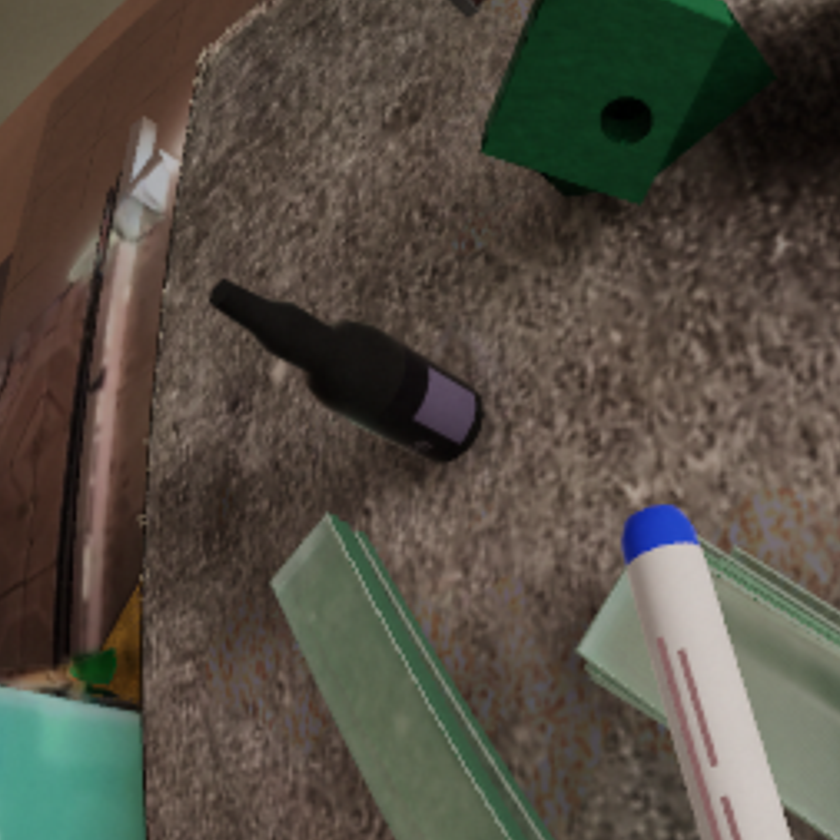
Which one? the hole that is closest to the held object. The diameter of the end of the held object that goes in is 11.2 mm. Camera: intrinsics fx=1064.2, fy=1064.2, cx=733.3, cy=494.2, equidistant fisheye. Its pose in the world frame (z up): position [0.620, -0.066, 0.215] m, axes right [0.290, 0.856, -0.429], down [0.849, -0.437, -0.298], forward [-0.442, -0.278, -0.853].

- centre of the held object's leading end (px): [649, 509]
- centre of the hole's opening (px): [626, 120]
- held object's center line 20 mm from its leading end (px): [685, 633]
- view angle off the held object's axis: 65°
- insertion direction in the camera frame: [-0.12, -0.69, 0.71]
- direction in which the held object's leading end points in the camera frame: [-0.28, -0.86, 0.42]
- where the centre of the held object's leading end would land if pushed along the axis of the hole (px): [614, 114]
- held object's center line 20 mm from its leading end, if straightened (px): [659, 613]
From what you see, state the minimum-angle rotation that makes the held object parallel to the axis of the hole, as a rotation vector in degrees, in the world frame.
[0, -21, 1]
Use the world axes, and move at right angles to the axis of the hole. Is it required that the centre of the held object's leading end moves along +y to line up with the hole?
yes
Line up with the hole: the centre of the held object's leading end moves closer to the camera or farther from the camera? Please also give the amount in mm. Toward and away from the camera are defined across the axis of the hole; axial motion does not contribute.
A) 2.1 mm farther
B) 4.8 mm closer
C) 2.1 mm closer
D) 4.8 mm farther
A
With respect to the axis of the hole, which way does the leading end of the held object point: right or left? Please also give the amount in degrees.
9° left
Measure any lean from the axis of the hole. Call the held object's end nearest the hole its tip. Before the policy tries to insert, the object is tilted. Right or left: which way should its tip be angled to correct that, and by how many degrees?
Right, 9 degrees
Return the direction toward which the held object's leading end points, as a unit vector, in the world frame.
[-1.00, 0.02, 0.02]
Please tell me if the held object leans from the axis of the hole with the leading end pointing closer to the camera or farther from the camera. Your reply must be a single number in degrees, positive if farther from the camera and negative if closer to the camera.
-19
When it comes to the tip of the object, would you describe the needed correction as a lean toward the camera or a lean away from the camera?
Away
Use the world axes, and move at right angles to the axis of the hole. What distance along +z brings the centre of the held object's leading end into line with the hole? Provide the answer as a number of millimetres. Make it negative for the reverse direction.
-3.0
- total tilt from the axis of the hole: 21°
